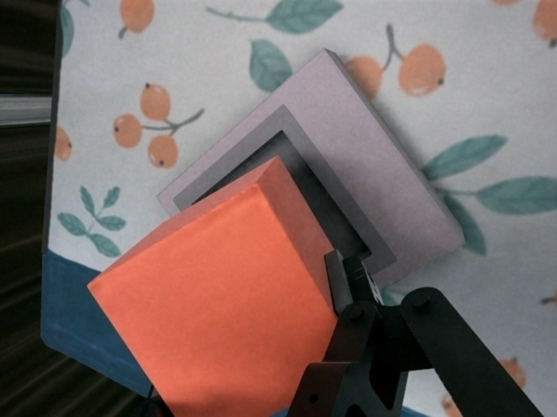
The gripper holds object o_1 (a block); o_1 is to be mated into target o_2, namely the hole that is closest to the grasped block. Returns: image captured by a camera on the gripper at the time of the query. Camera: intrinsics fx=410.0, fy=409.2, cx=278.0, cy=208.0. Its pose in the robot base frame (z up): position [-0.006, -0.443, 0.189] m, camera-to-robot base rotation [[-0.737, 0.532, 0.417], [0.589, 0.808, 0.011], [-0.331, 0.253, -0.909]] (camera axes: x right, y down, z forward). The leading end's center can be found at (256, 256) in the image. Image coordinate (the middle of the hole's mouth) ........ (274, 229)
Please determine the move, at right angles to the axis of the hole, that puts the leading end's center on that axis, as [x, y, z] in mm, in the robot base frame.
[-5.0, -4.3, 0.0]
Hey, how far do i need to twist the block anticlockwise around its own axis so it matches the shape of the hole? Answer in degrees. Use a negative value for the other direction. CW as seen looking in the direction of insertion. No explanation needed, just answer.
8
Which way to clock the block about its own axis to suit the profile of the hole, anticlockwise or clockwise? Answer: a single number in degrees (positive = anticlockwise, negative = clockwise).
8
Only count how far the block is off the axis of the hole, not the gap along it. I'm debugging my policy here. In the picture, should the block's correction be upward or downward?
Upward
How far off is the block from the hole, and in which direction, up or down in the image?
6.5 mm down
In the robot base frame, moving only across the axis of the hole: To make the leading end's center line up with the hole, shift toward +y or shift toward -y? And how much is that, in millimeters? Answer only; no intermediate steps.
4.3 mm -y
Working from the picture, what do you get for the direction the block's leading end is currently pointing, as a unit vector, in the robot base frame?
[0.20, -0.14, -0.97]
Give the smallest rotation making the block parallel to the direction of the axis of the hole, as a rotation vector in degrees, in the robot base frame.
[8, 12, 0]
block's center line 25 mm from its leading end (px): (247, 278)
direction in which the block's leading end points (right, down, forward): [0.09, -0.26, 0.96]
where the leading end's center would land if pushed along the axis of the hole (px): (272, 241)
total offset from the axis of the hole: 6.6 mm
